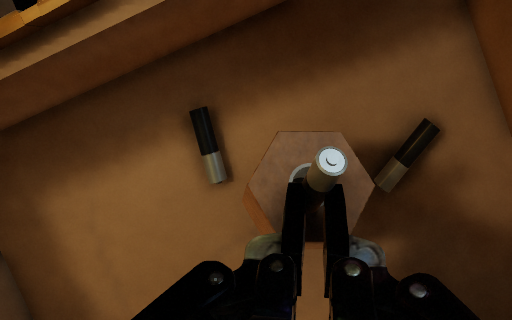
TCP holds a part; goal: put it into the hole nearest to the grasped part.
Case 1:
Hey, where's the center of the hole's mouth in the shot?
(311, 185)

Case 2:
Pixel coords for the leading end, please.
(306, 201)

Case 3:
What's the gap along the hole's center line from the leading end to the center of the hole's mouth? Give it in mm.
0.7 mm

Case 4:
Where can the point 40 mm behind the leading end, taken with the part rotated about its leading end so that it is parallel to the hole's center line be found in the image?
(327, 182)

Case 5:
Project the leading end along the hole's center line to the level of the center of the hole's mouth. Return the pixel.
(306, 201)

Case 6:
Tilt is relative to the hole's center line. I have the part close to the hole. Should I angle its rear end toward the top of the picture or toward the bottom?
Bottom

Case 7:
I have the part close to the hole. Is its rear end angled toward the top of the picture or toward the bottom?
Top

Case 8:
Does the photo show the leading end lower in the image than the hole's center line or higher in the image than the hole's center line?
lower

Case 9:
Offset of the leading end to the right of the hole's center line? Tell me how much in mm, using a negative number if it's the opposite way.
-2.3

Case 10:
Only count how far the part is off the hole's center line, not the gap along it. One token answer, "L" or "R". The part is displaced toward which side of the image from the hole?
L
